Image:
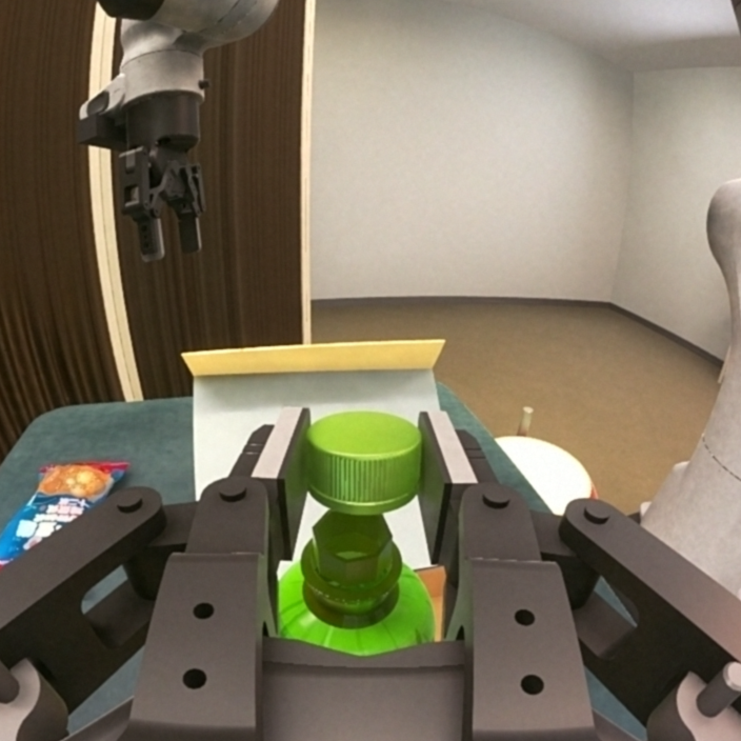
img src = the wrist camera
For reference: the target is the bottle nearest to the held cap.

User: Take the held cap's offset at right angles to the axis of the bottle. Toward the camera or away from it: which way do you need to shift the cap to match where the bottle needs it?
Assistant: Away
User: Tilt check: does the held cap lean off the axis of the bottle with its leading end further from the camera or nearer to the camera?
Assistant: nearer
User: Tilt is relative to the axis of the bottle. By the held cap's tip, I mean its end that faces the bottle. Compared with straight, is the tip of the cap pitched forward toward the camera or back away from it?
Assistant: The tip is pitched forward toward the camera.
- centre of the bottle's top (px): (352, 531)
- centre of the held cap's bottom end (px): (362, 483)
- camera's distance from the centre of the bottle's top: 12.7 cm
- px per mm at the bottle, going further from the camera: 2.4
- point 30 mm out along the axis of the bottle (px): (353, 453)
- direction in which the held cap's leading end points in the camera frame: [-0.02, 0.94, 0.33]
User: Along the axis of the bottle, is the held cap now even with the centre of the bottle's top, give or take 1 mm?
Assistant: no
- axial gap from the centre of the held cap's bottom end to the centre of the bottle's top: 21.2 mm
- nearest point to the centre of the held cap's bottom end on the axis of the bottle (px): (353, 479)
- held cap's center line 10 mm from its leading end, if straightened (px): (364, 453)
